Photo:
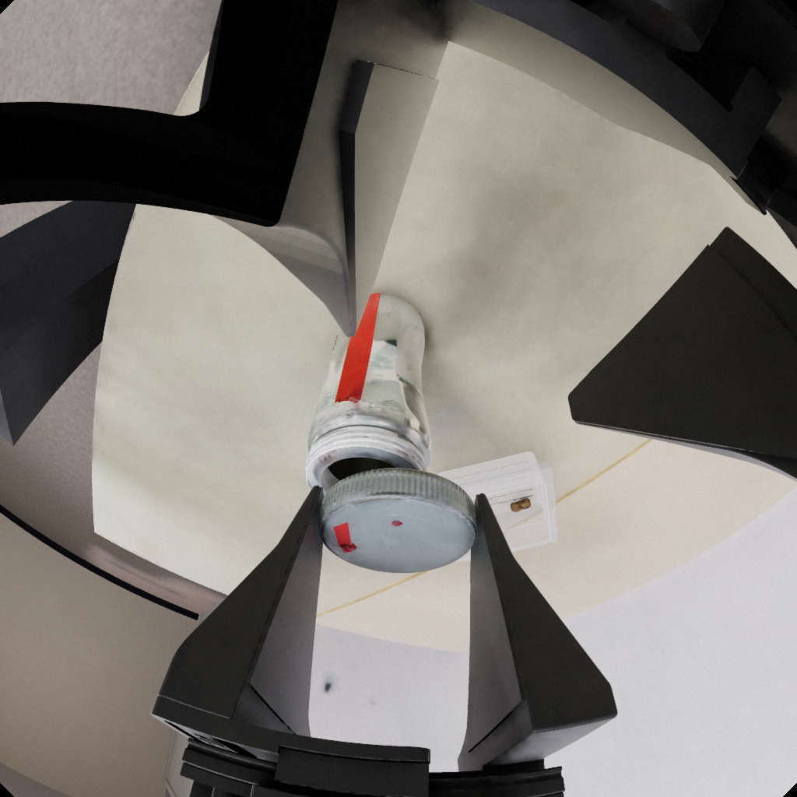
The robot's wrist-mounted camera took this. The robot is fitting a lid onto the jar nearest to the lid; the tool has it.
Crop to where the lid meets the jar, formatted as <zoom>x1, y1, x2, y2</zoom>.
<zoom>260, 320, 580, 640</zoom>
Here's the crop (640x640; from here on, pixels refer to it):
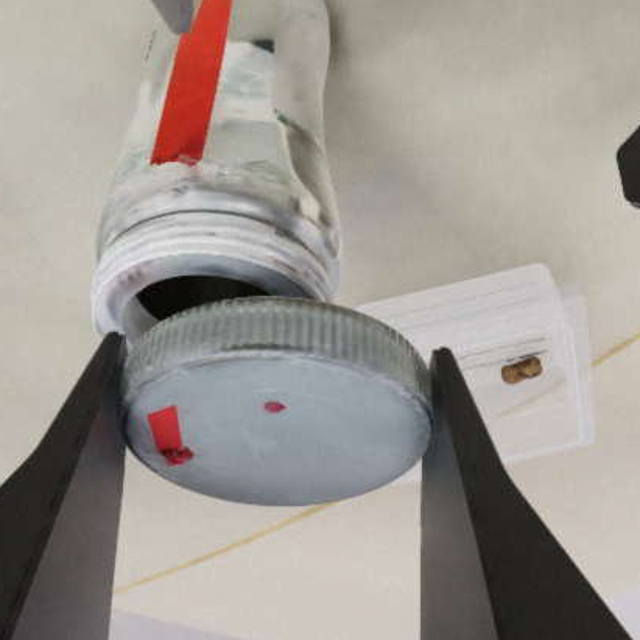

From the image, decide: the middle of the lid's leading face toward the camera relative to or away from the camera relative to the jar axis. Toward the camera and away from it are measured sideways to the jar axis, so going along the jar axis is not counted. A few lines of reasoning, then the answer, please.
Leading end at [276, 391], jar at [209, 332]
Gap along the axis ≈ 14.2 mm
Pushed straight on, it lands at [278, 326]
Its miss has a component of 10.9 px toward the camera
Scale that way ≈ 3.2 px/mm
Offset = 10.9 / 3.2 = 3.4 mm
Final answer: Toward

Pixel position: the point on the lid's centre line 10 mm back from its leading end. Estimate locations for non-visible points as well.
[274, 441]

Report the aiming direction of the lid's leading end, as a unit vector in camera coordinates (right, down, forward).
[0.03, -0.63, 0.77]

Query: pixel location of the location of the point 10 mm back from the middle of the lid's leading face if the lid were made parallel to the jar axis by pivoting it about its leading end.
[274, 442]
